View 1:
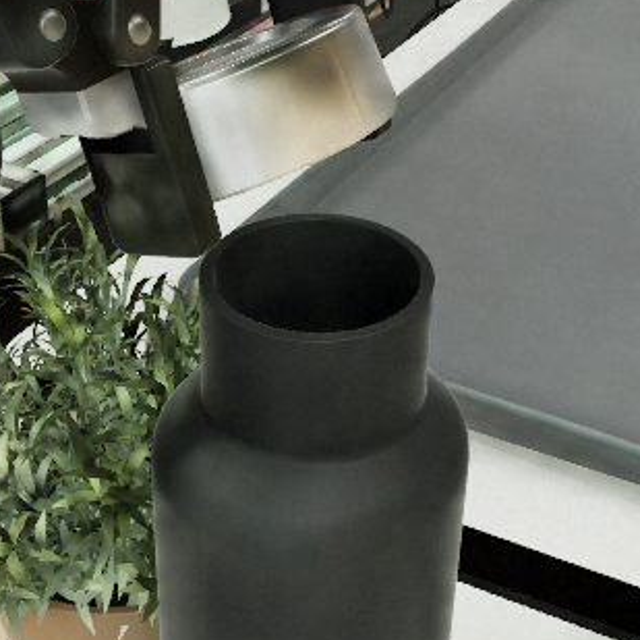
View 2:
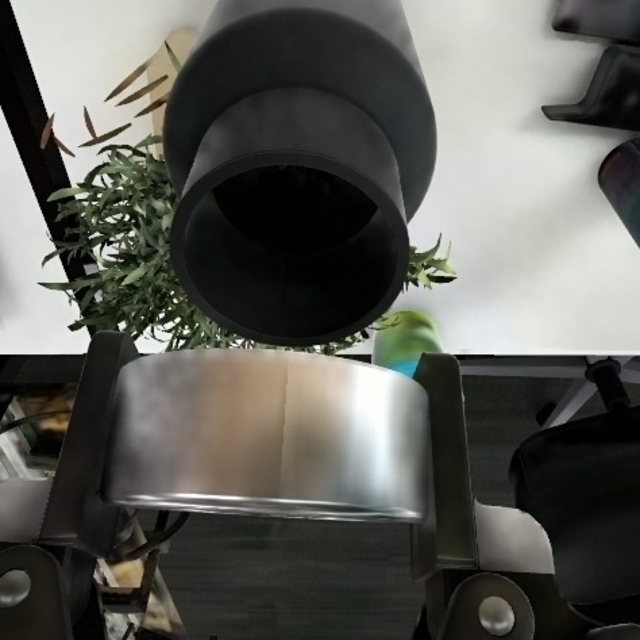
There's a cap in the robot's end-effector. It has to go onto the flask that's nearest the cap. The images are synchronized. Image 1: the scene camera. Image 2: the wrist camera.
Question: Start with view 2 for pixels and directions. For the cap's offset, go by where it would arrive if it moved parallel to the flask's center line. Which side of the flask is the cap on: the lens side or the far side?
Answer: the far side
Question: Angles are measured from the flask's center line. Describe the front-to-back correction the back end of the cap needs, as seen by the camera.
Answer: Leaning toward the camera
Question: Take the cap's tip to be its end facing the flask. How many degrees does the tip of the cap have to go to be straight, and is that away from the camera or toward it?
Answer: 29°, away from the camera
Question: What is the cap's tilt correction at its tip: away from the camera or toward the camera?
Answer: The tip needs 29° away from the camera.
